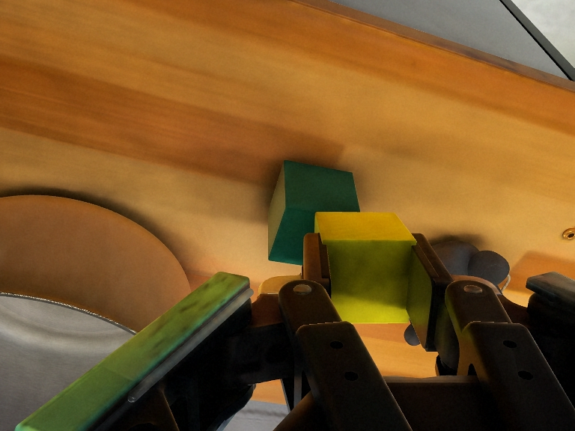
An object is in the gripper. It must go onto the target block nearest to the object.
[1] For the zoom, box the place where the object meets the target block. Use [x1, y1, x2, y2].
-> [240, 80, 520, 360]
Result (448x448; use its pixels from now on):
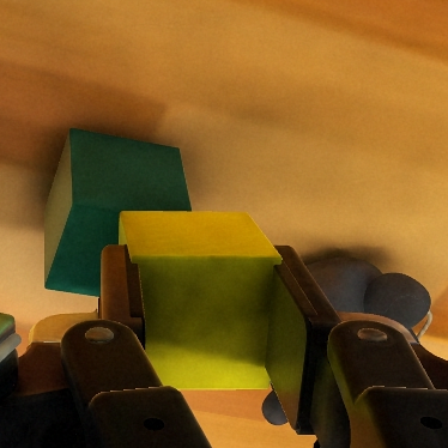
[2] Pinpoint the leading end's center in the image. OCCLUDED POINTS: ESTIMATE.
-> (180, 270)
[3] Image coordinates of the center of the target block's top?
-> (117, 258)
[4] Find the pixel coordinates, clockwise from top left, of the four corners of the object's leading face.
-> (119, 210), (248, 210), (238, 327), (115, 327)
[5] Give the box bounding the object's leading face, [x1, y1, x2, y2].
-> [115, 210, 248, 327]
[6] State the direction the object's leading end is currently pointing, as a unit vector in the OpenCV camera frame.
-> [-0.03, -0.30, 0.95]
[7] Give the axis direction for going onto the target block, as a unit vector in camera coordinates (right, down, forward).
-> [-0.03, -0.68, 0.74]
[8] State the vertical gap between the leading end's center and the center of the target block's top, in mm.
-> 7.5
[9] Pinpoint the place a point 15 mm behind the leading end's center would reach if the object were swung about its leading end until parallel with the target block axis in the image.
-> (188, 320)
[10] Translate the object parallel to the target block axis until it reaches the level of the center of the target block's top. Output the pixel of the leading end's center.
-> (176, 247)
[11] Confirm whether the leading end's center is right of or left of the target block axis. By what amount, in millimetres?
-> 14.2 mm right
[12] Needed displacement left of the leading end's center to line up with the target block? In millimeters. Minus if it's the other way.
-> 14.2
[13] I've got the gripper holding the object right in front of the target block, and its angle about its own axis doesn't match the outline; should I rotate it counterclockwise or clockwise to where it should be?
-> Rotate it 13° clockwise.
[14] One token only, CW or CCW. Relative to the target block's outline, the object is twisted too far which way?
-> CCW
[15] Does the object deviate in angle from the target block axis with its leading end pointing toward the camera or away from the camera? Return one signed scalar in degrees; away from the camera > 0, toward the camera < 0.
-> 25
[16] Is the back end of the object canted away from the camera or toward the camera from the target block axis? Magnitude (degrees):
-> 25° toward
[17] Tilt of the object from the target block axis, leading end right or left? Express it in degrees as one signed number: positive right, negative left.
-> -4
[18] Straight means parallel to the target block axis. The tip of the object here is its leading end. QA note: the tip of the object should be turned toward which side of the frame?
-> Right
